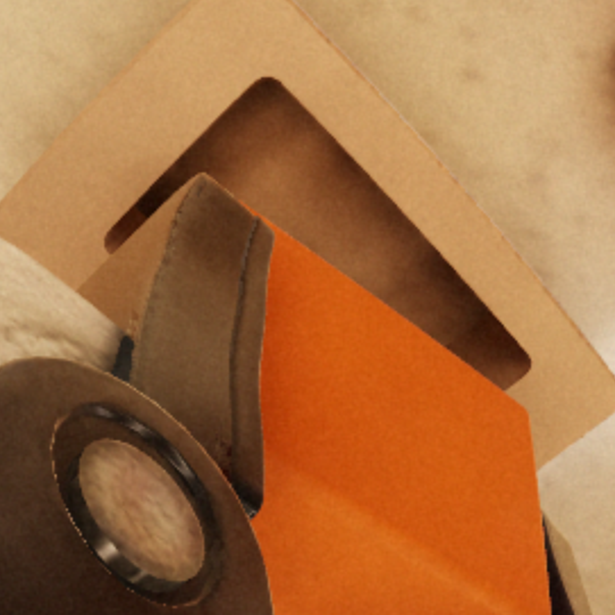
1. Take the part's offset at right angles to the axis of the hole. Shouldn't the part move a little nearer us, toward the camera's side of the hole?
Yes
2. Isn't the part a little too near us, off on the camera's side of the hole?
No
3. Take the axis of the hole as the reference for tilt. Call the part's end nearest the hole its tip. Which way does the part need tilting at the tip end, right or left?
Left
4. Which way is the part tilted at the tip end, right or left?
Right
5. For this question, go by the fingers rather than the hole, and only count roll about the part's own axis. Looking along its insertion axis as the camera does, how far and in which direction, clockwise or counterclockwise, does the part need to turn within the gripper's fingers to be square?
It needs to turn 11° clockwise in the fingers.
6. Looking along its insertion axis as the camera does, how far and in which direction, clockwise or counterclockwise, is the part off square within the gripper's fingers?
It's 11° counterclockwise off square in the fingers.
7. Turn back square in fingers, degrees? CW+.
+11°
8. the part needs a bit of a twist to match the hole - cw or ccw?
cw
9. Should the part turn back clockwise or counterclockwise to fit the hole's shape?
clockwise
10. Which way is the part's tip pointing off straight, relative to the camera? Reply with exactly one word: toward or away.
toward
